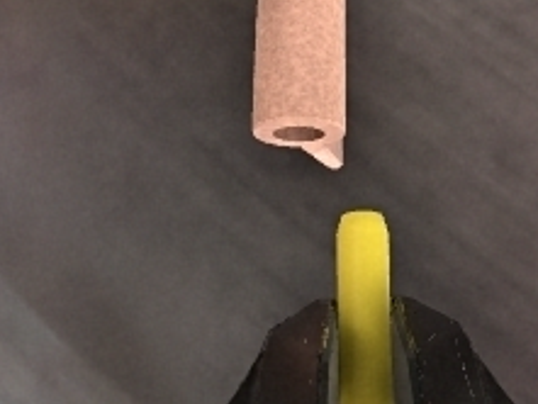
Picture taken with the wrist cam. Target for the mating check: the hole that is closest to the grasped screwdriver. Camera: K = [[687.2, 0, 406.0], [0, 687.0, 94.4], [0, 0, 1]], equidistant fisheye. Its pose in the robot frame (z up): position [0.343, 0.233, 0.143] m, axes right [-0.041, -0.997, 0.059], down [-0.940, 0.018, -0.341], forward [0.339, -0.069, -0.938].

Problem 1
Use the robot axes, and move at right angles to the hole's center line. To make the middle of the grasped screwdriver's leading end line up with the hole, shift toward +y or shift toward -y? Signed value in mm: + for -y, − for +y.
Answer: -10.9

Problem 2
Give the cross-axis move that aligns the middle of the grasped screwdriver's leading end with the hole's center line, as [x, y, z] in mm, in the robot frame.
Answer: [0.0, 10.9, -3.6]

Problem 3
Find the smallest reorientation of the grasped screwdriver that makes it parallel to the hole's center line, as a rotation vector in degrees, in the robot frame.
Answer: [0, -5, 1]

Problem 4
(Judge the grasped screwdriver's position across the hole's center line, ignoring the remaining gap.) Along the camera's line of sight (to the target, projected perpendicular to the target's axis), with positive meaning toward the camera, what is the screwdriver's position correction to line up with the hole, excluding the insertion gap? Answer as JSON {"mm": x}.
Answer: {"mm": -4.1}

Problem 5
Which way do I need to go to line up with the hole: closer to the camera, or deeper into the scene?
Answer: Deeper into the scene.

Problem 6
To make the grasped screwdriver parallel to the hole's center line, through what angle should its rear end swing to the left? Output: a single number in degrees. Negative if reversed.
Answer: -0.8

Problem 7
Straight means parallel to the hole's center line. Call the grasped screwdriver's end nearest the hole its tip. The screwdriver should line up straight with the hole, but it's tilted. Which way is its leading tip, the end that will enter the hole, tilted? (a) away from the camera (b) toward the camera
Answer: a

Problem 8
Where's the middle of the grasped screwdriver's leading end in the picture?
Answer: [362, 216]

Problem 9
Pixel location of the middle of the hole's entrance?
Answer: [298, 134]

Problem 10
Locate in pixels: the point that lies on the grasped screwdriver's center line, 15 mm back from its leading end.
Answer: [364, 305]

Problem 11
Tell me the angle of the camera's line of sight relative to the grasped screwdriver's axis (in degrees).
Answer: 75.5°

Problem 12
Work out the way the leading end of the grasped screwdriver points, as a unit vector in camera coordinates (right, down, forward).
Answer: [-0.03, -0.91, 0.41]

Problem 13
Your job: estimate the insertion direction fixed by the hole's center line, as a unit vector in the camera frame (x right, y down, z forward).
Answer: [-0.04, -0.94, 0.34]

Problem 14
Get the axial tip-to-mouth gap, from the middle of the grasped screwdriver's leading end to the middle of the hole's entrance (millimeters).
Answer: 15.5 mm

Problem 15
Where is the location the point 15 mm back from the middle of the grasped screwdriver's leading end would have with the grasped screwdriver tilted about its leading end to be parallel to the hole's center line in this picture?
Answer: [365, 306]

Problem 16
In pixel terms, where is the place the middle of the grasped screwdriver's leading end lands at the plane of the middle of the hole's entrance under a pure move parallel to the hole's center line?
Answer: [360, 127]
